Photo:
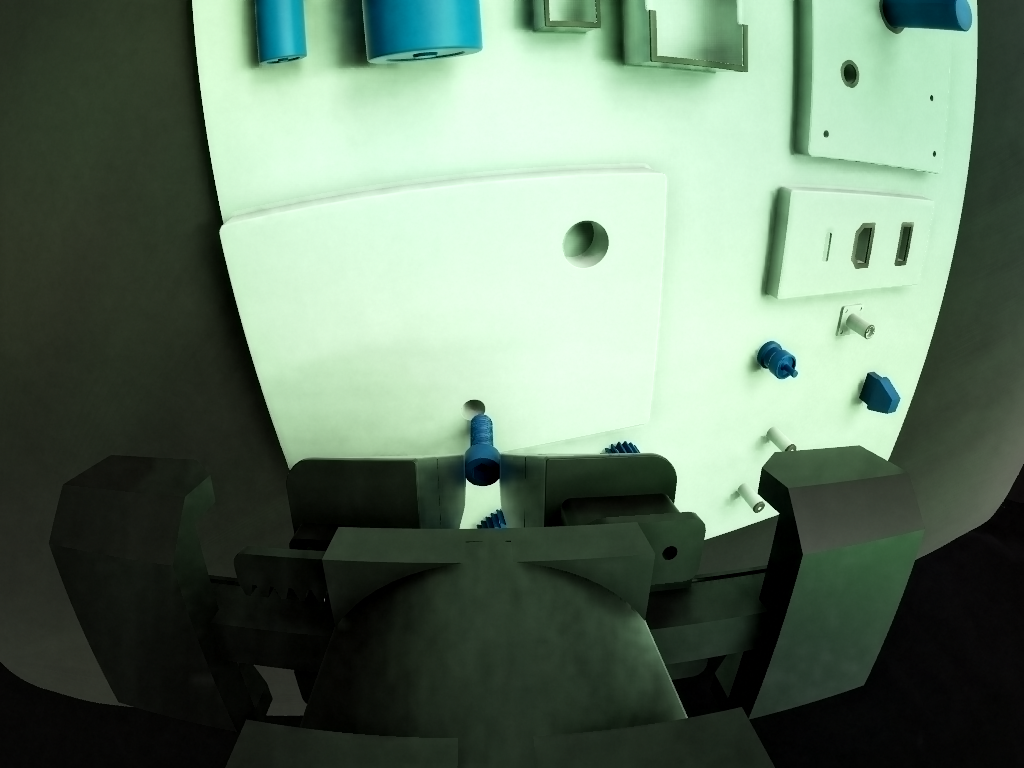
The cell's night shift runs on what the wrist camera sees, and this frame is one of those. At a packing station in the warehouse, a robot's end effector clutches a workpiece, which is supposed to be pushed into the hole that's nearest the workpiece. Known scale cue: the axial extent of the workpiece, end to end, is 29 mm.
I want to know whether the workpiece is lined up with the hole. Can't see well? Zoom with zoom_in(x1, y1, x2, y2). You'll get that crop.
zoom_in(430, 380, 530, 480)
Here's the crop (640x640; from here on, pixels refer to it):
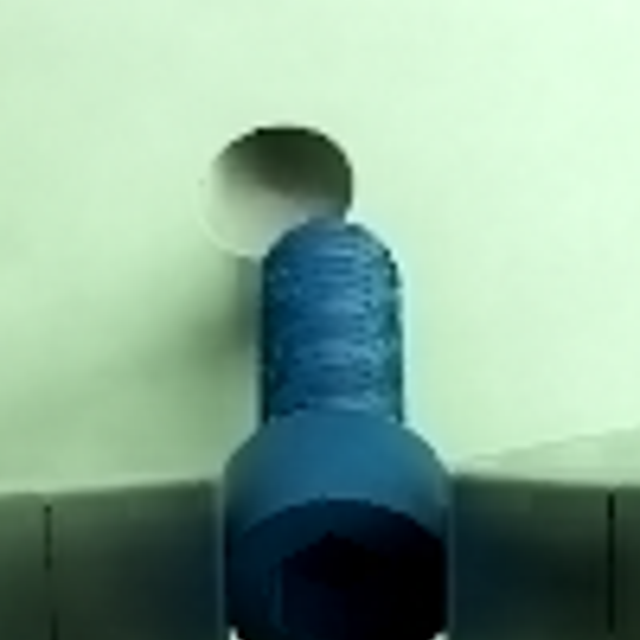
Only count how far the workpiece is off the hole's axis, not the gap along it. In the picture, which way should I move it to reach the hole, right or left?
left
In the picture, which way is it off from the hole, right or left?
right
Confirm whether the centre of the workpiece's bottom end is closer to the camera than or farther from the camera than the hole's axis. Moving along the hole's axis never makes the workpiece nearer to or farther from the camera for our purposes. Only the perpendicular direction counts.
Farther
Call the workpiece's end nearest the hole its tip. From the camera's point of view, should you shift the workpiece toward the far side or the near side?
The near side
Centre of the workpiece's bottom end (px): [330, 275]
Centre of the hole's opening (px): [277, 193]
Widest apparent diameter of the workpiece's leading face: 140 px
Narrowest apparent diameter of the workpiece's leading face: 114 px
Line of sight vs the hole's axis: 34 degrees
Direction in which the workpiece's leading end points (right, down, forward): [-0.06, -0.51, 0.86]
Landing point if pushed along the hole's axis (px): [322, 252]
